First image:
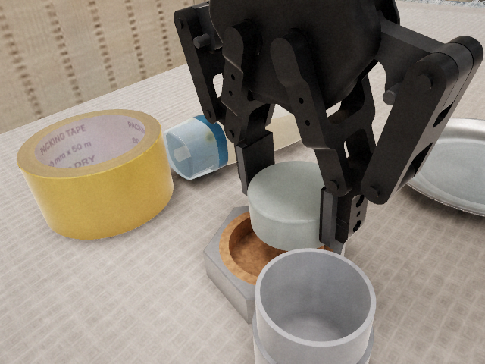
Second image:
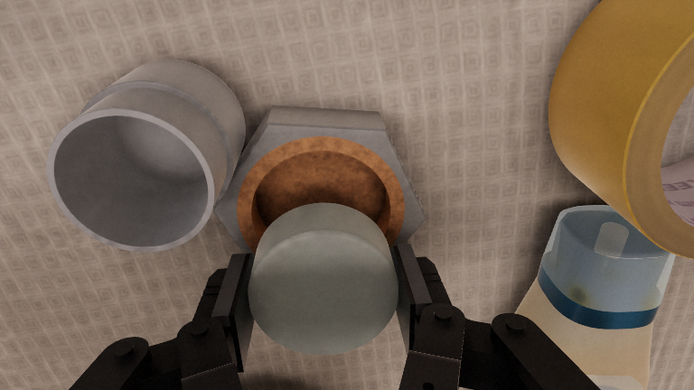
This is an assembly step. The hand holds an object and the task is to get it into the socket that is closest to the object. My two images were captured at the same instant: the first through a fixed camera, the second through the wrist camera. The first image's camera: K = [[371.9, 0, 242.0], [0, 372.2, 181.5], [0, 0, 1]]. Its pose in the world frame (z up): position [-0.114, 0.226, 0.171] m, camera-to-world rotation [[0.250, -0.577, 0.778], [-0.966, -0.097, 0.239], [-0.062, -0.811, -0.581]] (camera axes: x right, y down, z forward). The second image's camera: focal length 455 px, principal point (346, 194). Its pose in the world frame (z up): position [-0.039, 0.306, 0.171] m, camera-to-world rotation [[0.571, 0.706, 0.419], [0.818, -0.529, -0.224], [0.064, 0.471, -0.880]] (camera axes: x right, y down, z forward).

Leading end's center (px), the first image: (295, 217)
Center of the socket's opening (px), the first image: (275, 242)
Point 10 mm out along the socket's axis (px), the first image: (275, 229)
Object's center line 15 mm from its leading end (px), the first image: (295, 197)
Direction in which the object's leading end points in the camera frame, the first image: [0.11, 0.78, 0.62]
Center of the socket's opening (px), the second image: (321, 214)
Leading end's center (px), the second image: (323, 262)
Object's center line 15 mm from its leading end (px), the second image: (323, 286)
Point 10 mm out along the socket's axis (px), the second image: (322, 228)
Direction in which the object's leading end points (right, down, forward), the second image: [-0.06, -0.41, 0.91]
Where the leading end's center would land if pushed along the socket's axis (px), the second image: (323, 250)
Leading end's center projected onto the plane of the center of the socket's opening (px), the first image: (295, 228)
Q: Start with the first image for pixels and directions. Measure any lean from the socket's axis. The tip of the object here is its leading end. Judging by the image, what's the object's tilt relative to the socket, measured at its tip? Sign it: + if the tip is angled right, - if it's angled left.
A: 2.4°
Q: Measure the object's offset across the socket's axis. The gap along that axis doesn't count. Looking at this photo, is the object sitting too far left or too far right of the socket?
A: It's sitting too far right.
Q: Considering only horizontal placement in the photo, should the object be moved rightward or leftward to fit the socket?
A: It should be moved leftward.
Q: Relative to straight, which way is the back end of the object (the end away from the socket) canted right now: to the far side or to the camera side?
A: Camera side
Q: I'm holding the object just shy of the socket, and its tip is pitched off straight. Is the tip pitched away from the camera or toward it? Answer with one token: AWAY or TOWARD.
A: AWAY
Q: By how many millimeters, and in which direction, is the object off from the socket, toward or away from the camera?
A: 12.0 mm away from the camera
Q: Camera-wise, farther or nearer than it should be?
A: Farther
